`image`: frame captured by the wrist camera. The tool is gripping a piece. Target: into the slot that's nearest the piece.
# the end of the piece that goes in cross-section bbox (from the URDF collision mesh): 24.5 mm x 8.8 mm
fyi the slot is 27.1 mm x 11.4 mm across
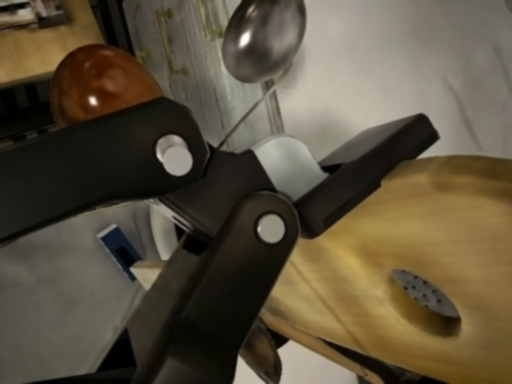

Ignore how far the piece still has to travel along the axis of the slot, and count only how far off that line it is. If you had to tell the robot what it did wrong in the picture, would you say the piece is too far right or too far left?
I'd say it's too far left.
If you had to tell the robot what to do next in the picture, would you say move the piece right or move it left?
I'd say move it right.
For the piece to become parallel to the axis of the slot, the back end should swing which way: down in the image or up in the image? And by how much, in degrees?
down, 9°
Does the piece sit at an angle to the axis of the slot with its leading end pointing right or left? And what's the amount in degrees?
left, 4°
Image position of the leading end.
[142, 276]
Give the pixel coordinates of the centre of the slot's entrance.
[126, 257]
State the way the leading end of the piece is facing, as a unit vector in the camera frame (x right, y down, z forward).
[-0.49, 0.18, 0.85]
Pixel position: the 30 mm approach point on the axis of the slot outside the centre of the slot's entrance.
[131, 261]
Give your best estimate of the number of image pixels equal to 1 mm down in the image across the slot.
0.9
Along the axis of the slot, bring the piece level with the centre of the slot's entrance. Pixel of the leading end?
[121, 256]
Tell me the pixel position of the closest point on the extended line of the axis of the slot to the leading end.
[149, 277]
